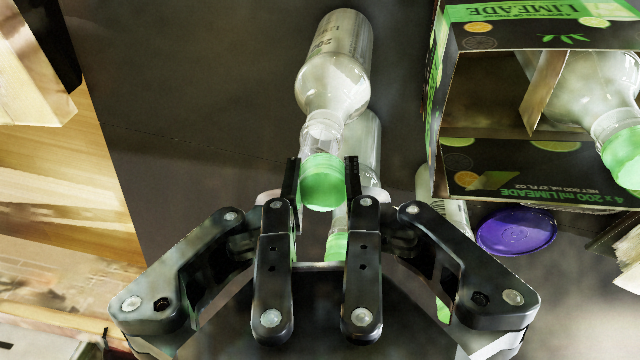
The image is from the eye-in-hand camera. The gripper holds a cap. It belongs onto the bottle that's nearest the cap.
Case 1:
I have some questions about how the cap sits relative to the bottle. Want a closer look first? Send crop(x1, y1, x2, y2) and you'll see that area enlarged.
crop(280, 120, 380, 220)
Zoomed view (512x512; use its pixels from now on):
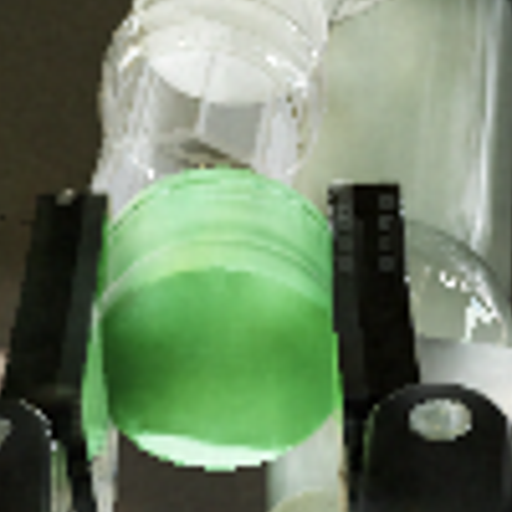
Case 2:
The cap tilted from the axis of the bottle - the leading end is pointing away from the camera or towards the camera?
away
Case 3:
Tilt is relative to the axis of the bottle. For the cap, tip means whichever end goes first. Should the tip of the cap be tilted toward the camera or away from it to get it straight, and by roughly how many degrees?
Toward the camera, 9°
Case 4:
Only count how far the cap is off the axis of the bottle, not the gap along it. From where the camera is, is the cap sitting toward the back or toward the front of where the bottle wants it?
back
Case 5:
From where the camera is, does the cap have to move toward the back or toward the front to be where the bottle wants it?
front
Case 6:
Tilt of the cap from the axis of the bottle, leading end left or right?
left
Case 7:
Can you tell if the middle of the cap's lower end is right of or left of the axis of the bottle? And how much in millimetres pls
right, 4.6 mm
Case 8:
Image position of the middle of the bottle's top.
[188, 203]
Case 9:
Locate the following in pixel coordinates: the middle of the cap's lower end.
[219, 268]
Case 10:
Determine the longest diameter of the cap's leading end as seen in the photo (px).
242 px
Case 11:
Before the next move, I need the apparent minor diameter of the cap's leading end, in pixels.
196 px
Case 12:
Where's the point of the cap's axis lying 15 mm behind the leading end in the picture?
[218, 358]
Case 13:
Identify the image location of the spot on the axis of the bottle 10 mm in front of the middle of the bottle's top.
[173, 269]
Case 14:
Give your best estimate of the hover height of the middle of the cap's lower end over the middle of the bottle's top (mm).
3.6 mm
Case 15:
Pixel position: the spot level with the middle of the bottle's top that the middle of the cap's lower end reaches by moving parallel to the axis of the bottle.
[224, 245]
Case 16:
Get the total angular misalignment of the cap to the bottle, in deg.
11°
